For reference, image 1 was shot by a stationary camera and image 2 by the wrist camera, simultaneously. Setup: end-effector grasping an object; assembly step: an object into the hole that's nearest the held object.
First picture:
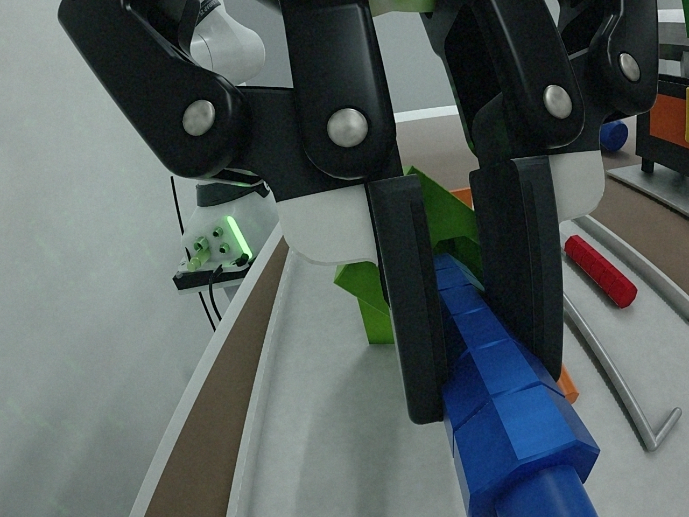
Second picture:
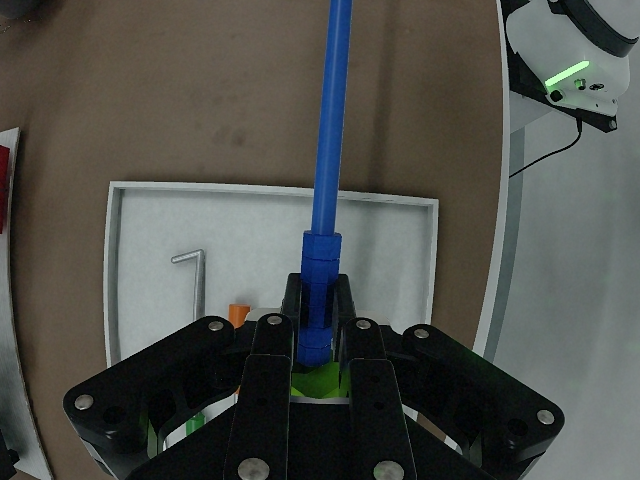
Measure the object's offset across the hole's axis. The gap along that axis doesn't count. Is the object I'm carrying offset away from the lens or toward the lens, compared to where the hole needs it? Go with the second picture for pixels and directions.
It's offset away from the lens.

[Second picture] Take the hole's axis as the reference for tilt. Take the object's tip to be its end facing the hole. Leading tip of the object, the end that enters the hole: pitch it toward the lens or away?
Away

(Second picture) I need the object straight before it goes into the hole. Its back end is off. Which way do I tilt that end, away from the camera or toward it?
Toward the camera.

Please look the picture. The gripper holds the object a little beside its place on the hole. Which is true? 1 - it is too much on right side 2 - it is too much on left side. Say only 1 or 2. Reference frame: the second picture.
1

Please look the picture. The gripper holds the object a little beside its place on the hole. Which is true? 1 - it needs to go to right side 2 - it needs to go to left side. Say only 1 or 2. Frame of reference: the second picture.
2
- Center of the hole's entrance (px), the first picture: [457, 272]
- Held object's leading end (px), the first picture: [437, 283]
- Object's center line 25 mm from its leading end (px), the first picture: [464, 335]
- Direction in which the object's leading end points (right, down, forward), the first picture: [0.04, -0.33, 0.94]
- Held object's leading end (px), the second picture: [312, 358]
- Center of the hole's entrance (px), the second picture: [299, 361]
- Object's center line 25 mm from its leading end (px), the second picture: [316, 310]
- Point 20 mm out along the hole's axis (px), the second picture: [300, 325]
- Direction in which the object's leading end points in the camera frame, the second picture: [-0.08, 0.98, 0.17]
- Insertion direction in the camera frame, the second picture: [-0.06, 0.97, 0.24]
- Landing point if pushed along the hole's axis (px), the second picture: [311, 360]
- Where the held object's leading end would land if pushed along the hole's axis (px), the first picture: [436, 281]

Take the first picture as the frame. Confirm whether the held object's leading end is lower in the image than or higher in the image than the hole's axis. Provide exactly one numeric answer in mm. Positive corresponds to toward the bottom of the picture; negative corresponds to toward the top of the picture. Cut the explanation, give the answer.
3

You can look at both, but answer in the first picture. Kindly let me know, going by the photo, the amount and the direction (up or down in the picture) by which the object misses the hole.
Down, 3 mm
